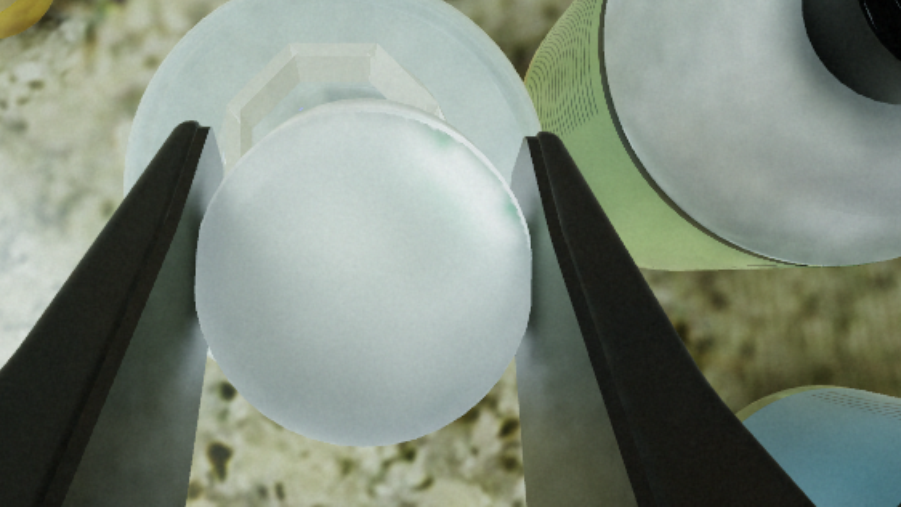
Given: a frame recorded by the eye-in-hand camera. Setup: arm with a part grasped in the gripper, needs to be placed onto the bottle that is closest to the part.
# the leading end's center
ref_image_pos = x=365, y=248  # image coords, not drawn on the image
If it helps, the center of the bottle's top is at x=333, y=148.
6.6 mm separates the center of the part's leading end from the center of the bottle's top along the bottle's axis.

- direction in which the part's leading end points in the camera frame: [-0.02, -0.07, 1.00]
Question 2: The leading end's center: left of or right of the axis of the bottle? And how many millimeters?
right, 3.3 mm
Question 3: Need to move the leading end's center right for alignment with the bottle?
no
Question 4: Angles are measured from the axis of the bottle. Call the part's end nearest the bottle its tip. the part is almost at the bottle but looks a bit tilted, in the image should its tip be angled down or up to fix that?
its tip should be angled down.
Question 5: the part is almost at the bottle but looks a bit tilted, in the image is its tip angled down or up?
its tip is angled up.
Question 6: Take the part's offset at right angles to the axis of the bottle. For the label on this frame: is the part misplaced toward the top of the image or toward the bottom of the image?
Bottom
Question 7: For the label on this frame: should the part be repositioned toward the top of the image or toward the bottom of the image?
Top
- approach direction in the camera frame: [-0.04, 0.10, 0.99]
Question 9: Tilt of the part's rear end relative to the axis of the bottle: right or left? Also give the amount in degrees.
left, 1°
